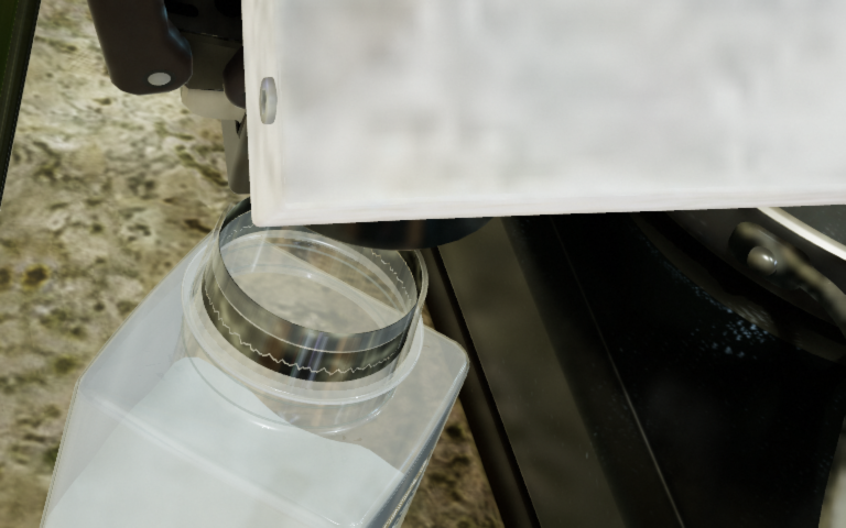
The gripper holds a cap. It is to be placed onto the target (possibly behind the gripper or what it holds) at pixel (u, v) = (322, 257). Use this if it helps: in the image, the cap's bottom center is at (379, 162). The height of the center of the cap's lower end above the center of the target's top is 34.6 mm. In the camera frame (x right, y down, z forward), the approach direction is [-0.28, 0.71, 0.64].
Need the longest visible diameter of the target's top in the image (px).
222 px

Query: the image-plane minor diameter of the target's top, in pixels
145 px

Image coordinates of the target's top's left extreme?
(216, 220)

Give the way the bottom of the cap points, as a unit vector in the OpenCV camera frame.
[-0.15, 0.73, 0.67]

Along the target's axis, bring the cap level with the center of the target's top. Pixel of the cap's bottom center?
(336, 280)

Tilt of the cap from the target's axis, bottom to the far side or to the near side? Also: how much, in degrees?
Far side, 2°

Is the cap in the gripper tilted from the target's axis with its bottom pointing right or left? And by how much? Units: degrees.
Right, 8°

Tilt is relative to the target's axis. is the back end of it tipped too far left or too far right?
left

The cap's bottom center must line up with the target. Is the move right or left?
Left

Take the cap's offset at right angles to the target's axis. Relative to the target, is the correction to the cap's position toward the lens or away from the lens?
Away from the lens

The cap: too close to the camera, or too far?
Too close
